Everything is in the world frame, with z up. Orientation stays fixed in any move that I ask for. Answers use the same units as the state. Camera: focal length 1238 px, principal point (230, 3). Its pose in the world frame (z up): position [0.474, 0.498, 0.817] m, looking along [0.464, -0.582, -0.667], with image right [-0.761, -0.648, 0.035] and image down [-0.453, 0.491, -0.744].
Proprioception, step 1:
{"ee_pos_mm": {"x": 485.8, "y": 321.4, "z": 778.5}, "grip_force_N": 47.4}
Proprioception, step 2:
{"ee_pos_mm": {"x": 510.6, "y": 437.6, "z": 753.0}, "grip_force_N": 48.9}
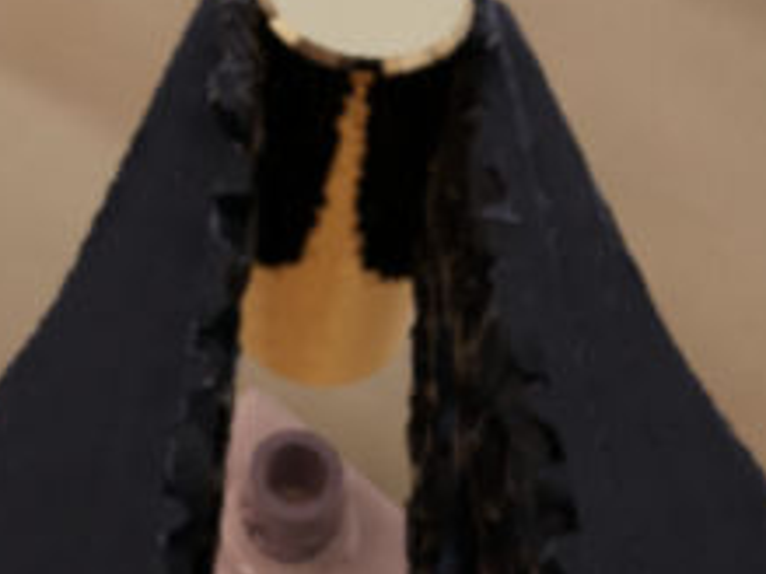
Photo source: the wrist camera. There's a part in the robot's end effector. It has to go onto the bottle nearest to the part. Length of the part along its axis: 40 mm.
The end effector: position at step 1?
{"x": 485.8, "y": 321.4, "z": 778.5}
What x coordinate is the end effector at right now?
510.6
